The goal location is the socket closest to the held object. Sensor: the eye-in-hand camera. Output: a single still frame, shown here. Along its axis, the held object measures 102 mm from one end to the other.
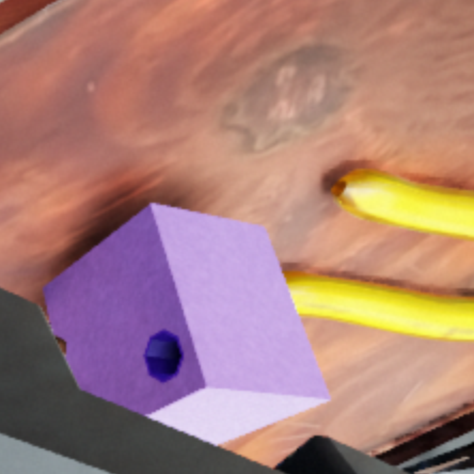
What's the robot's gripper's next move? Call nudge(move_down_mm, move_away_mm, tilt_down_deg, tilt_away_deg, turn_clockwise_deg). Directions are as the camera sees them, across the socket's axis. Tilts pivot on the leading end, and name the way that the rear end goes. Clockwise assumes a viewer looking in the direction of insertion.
nudge(-2.3, -0.5, 17, -3, 0)

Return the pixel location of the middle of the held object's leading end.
[54, 354]

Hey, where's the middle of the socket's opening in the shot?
[163, 356]

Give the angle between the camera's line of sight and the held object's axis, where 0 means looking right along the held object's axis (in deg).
57

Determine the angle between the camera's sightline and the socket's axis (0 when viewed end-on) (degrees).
46

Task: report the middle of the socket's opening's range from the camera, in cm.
18.9 cm

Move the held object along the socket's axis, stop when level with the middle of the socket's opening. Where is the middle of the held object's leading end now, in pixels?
[160, 366]
